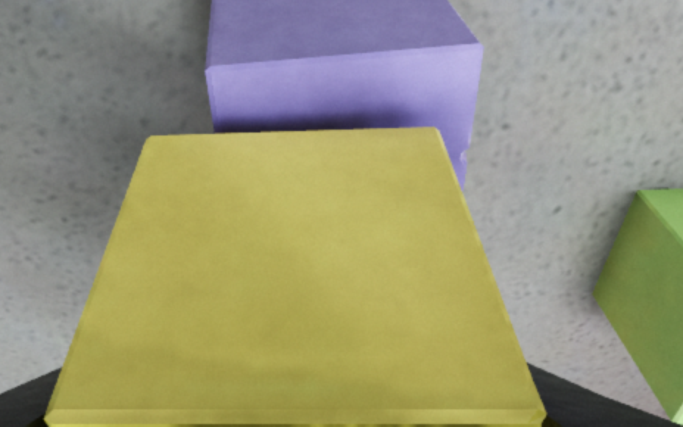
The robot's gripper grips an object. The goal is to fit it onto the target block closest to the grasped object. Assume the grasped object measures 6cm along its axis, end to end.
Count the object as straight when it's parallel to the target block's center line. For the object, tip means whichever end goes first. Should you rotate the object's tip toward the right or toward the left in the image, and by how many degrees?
Toward the left, 4°
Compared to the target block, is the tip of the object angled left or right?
Right.
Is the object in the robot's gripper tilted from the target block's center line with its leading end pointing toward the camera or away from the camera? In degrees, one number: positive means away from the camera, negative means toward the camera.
2
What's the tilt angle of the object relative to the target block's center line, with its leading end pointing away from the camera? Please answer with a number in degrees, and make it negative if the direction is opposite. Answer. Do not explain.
2
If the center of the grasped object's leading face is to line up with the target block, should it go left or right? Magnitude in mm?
Right, 13 mm
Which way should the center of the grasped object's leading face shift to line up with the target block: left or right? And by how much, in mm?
Right, 13 mm
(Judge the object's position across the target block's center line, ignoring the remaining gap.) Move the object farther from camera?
No
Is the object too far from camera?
Yes
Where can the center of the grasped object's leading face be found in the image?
(295, 234)
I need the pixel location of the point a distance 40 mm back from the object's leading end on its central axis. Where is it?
(295, 403)
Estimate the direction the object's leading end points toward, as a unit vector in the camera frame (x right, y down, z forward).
[0.04, -0.54, 0.84]
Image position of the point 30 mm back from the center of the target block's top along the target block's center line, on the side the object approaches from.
(369, 259)
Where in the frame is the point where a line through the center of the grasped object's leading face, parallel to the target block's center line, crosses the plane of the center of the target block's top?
(292, 207)
